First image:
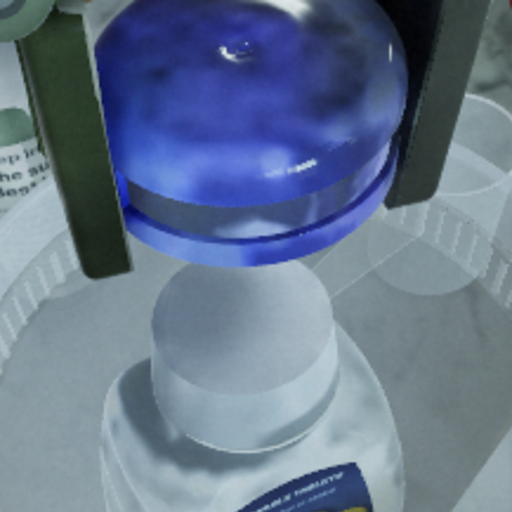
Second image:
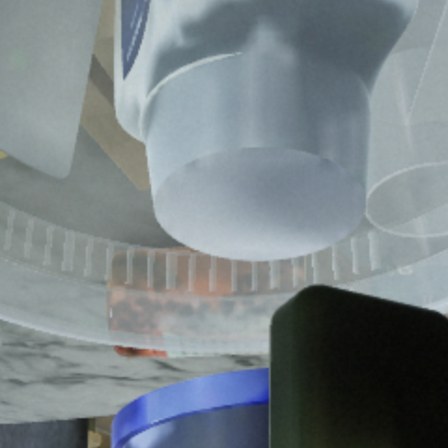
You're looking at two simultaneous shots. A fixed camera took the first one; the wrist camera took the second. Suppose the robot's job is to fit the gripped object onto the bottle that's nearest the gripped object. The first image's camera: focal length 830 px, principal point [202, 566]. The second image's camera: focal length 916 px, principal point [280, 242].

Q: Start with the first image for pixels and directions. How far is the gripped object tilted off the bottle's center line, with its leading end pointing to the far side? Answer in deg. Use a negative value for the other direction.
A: -4

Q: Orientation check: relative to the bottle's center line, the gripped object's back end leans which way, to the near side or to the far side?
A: far side

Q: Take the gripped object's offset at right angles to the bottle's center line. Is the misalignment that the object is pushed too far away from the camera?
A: Yes

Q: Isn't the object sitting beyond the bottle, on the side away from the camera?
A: Yes

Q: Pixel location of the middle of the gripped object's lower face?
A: [245, 159]

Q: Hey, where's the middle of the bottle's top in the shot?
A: [241, 317]

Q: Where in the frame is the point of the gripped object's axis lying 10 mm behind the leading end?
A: [243, 89]

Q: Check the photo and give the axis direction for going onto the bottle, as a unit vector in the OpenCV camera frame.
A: [0.08, 0.38, 0.92]

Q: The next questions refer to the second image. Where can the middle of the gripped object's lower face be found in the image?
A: [268, 417]

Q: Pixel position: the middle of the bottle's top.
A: [260, 210]

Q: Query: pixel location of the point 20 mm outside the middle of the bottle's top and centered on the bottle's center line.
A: [263, 338]

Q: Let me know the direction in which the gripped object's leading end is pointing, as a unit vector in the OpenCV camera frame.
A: [-0.08, -0.89, 0.45]

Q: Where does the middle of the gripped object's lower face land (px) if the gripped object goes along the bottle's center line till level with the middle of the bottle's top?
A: [263, 219]

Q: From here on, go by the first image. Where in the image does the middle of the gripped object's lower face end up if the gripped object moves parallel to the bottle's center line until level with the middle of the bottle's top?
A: [251, 306]
